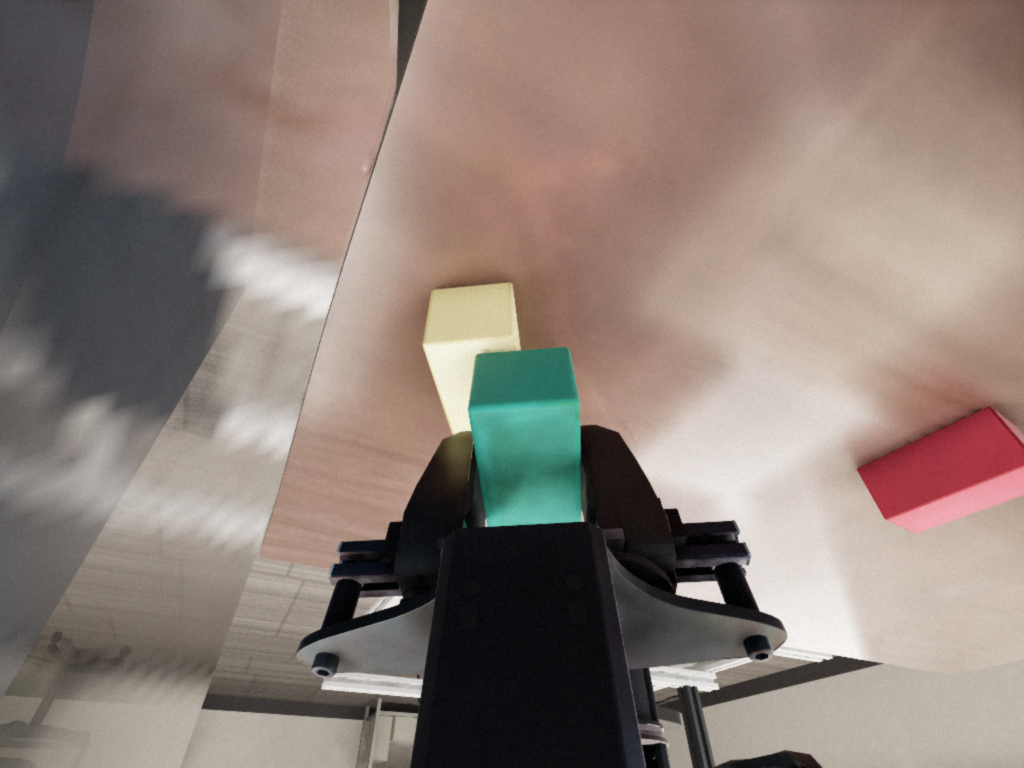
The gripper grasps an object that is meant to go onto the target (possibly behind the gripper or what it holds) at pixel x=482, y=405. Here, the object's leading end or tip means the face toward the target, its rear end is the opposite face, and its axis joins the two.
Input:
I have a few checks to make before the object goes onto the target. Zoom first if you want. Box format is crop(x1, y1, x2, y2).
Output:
crop(400, 210, 730, 540)
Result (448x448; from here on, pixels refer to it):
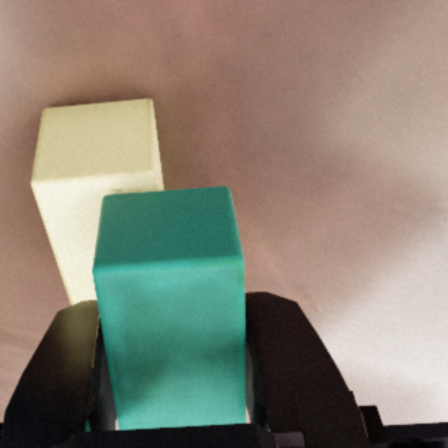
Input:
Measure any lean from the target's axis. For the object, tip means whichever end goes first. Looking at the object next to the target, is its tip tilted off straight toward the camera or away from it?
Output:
Its tip is tilted off away from the camera.
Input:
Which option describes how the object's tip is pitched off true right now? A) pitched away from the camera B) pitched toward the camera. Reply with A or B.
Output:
A
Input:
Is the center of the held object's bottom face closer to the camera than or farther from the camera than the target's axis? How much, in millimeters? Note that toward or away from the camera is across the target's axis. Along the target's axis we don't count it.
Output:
0.7 mm farther
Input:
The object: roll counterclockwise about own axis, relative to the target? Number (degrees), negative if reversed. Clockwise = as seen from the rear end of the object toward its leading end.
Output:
-1
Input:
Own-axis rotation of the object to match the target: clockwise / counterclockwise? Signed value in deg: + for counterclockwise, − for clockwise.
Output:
1
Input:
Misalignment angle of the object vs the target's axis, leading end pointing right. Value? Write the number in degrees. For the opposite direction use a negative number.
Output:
1
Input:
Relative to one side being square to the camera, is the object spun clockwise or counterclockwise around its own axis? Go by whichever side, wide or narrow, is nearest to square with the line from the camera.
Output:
Counterclockwise
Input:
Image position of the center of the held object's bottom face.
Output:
(174, 294)
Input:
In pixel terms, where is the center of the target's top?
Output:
(112, 264)
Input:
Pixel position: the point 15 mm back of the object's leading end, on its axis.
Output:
(176, 335)
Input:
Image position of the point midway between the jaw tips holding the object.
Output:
(175, 320)
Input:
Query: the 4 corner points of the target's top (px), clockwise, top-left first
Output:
(27, 182), (156, 171), (177, 329), (78, 335)
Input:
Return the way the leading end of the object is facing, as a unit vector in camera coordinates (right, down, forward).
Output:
[0.00, -0.55, 0.83]
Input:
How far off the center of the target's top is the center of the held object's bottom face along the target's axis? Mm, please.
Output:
9.0 mm
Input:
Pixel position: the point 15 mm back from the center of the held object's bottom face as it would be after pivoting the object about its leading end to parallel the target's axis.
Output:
(176, 345)
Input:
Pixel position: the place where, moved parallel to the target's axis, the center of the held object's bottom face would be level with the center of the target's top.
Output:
(173, 266)
